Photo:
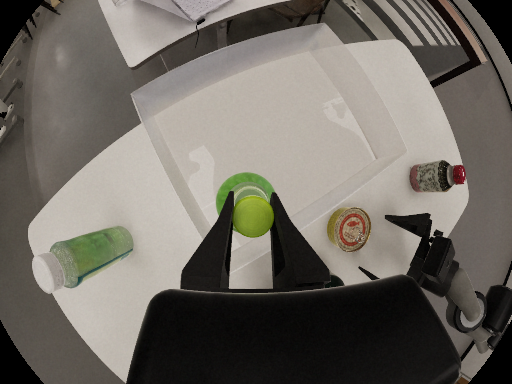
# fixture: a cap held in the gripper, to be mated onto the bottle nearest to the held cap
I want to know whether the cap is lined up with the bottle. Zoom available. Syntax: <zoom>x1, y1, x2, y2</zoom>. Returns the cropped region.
<zoom>190, 160, 290, 260</zoom>
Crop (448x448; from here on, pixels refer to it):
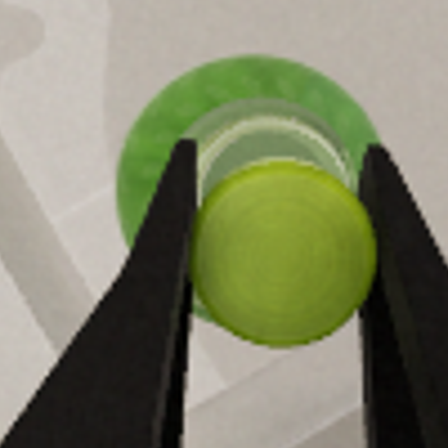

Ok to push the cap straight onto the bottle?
Not yet. Swing the cap's rear end 3.4° to the right, pivoting on its leading end. Move the cap 7.3 mm toward the top of the picture. Then guide it straight on.
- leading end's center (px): [279, 248]
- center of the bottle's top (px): [275, 203]
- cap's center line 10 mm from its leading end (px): [282, 256]
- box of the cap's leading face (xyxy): [189, 158, 369, 336]
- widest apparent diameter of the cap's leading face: 181 px
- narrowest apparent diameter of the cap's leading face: 178 px
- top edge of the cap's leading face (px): [279, 157]
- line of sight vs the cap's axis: 7.5°
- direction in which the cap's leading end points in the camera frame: [-0.06, -0.01, 1.00]

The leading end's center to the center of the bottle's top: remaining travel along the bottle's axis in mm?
Unclear from nearly end-on: probably 1 to 17 mm. A side view would help.
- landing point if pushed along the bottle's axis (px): [277, 246]
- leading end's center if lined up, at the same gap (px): [277, 204]
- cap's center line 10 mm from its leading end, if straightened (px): [286, 254]
